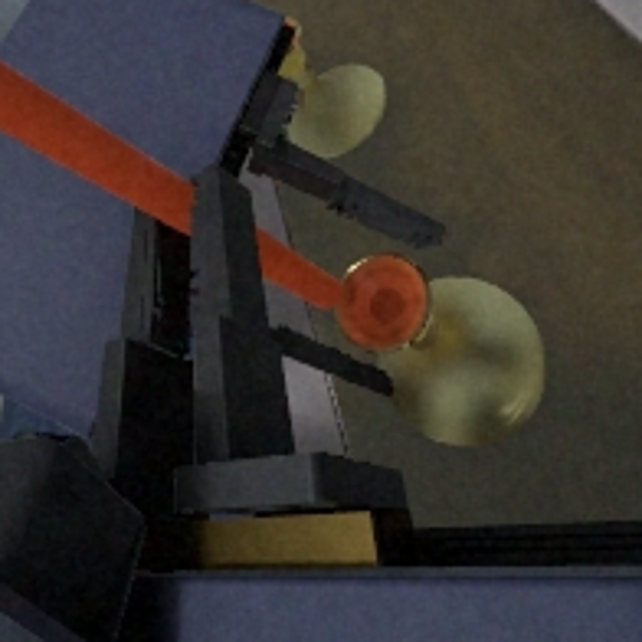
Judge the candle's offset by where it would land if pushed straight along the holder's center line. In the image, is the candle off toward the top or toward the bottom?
Bottom

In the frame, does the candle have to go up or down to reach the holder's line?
It has to go up in the frame.

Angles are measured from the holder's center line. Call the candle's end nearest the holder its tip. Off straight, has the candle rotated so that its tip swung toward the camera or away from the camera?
Away from the camera

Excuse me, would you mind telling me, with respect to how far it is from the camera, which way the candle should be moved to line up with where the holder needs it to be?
Nearer the camera

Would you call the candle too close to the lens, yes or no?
No

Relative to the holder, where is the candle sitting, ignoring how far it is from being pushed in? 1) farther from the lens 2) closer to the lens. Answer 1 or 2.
1
